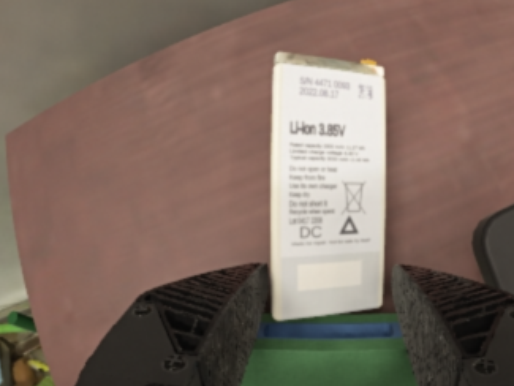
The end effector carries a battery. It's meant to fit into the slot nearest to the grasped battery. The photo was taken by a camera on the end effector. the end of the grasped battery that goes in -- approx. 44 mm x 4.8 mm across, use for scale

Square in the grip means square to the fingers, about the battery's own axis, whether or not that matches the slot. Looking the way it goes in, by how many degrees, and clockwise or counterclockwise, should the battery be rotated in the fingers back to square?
It should be rotated 23° clockwise back to square.
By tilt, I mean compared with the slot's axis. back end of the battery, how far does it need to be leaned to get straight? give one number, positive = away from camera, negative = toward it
-9°
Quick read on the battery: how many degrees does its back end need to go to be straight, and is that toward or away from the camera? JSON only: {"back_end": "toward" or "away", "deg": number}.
{"back_end": "toward", "deg": 9}
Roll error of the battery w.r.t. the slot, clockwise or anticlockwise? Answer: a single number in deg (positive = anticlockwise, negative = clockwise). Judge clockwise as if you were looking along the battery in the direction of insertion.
24
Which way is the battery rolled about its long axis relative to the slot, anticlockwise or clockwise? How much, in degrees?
24 deg anticlockwise
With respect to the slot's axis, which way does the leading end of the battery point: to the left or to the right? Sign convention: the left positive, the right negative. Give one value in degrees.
1
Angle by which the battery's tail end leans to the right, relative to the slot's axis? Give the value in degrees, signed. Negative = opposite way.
1
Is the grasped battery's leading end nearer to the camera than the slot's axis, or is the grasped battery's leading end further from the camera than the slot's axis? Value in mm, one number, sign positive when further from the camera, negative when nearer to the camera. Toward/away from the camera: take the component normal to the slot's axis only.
-0.4
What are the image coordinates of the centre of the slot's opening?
[328, 331]
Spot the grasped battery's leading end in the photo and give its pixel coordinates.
[329, 314]
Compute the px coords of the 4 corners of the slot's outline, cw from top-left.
[265, 323], [391, 323], [395, 336], [261, 336]
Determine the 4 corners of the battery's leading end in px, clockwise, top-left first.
[271, 318], [377, 305], [383, 308], [274, 322]
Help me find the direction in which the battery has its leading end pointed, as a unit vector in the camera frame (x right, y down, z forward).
[-0.01, 1.00, 0.04]
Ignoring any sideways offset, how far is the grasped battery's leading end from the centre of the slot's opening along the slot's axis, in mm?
7.7 mm
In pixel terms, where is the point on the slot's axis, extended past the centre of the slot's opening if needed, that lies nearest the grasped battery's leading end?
[328, 313]
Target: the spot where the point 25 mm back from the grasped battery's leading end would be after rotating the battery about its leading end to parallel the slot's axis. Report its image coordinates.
[329, 250]
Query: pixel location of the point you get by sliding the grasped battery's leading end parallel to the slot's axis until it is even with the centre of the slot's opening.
[329, 331]
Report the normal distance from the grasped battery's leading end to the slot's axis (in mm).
0.7
